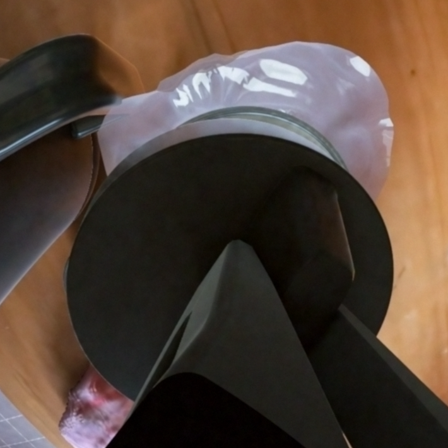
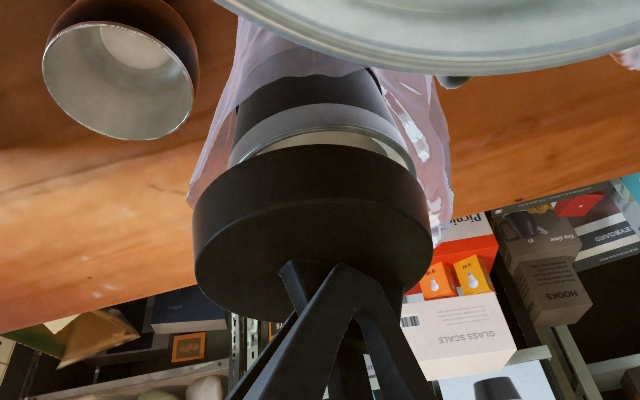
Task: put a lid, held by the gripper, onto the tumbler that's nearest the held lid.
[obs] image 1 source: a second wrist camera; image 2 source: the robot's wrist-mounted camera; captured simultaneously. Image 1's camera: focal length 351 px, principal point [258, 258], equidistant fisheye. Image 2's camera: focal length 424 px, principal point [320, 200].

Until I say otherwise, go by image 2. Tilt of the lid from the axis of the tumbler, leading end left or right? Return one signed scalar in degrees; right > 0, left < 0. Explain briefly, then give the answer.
Leading end at [311, 228]
20 mm back along its center line: [317, 283]
If it were straight, that would be at [317, 283]
The difference has a component of 0.2 px left
At about 3.4 px/mm, that's 0.2 / 3.4 = 0.1 mm
Its back end leans asin(0.1 / 20) = 0° that way
Answer: 0
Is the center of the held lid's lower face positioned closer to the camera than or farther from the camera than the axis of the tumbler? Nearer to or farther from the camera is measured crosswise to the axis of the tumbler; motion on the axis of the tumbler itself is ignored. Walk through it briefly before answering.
Image 2: leading end at [311, 228], tumbler at [322, 200]
Image 1: leading end at [229, 276], tumbler at [246, 230]
Let g be the gap along the axis, d the offset away from image 2's camera, and s the offset to the right in image 2
s ≈ -4.8 mm
In image 2 it looks 8.4 mm out along the axis: 0.78 g + 0.63 d + 0.01 s = 8.4
In image 1 it looks -8.5 mm across the axis (right is positive): 0.96 d + 0.29 s = -8.5
Solving: g = 16.8 mm, d = -7.4 mm
Answer: closer
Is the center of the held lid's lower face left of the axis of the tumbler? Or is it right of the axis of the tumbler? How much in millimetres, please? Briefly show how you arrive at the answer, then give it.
Leading end at [311, 228], tumbler at [322, 200]
Gap along the axis ≈ 16.8 mm
Pushed straight on, it lands at [307, 189]
Its miss has a component of 13.6 px left
Scale that way ≈ 2.81 px/mm
Offset = 13.6 / 2.81 = 4.8 mm
Answer: left, 4.8 mm
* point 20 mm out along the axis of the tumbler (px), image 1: [259, 258]
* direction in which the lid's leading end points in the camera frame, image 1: [-0.18, -0.40, 0.90]
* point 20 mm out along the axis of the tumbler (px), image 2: [328, 246]
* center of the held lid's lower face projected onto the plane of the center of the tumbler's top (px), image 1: [223, 250]
